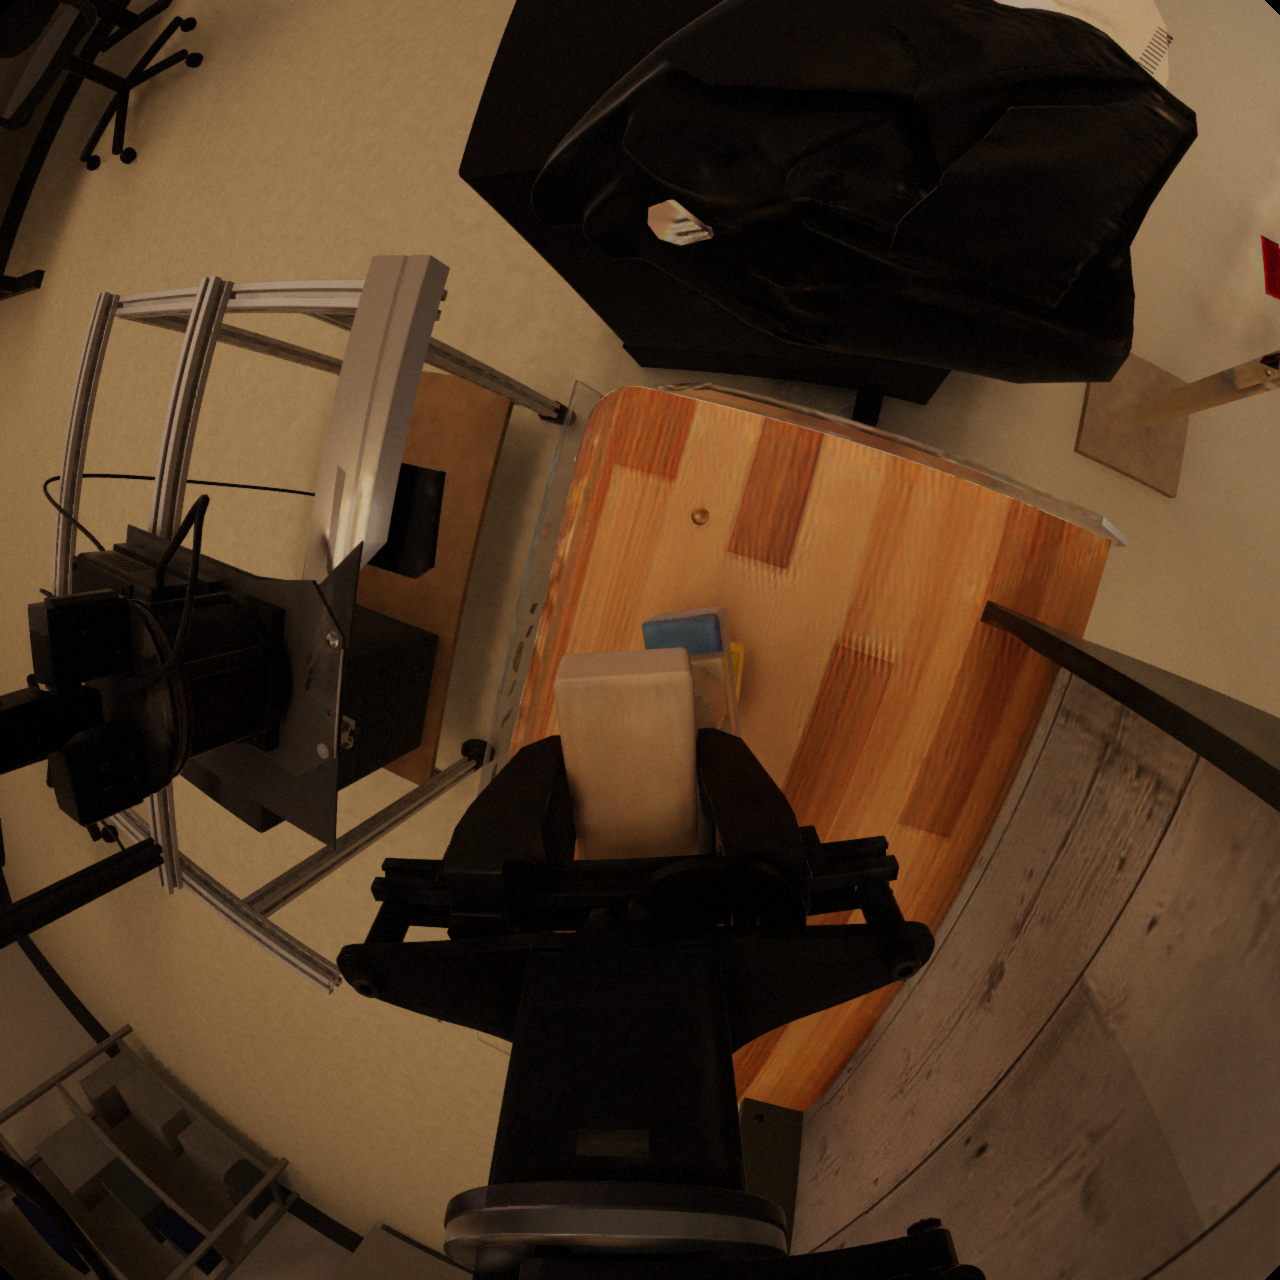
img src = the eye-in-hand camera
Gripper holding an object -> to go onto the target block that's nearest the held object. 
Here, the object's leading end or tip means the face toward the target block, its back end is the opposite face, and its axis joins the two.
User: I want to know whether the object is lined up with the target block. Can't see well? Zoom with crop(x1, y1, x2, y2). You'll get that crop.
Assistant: crop(430, 590, 830, 990)
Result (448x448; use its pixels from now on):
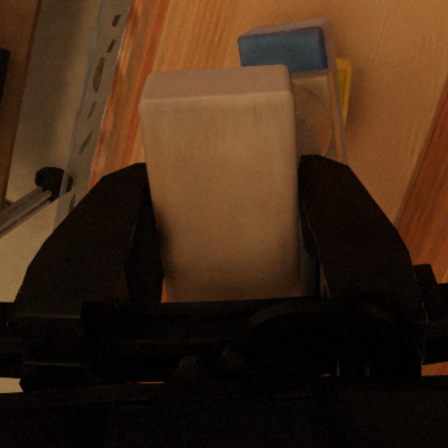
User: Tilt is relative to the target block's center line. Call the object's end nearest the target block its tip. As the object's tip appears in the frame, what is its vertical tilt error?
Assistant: Tip tilted up
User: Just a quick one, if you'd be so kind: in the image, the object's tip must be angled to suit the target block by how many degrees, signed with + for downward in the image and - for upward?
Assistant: +13°
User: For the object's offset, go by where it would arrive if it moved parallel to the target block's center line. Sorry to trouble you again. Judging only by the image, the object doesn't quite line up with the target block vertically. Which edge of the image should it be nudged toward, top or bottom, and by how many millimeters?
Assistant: Bottom, 2.7 mm
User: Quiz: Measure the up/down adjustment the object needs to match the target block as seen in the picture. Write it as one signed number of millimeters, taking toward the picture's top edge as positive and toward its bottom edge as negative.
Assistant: -2.7 mm
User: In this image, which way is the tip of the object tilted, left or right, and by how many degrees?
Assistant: Left, 14 degrees
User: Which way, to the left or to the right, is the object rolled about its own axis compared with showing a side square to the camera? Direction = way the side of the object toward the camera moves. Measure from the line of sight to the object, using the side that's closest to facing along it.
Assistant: Left
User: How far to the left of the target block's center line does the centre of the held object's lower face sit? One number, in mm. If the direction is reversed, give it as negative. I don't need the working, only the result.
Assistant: 0.5
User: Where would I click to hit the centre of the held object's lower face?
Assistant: (228,194)
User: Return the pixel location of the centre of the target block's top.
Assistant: (267,154)
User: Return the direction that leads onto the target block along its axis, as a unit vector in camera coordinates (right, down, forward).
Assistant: [0.24, -0.15, 0.96]
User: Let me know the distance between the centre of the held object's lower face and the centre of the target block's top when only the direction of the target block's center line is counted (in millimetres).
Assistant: 40.4 mm
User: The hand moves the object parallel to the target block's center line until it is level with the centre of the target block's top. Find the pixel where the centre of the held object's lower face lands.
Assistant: (266,144)
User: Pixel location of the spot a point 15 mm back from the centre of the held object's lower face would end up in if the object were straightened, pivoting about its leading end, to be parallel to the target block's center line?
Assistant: (209,220)
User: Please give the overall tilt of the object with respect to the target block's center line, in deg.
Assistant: 19 degrees
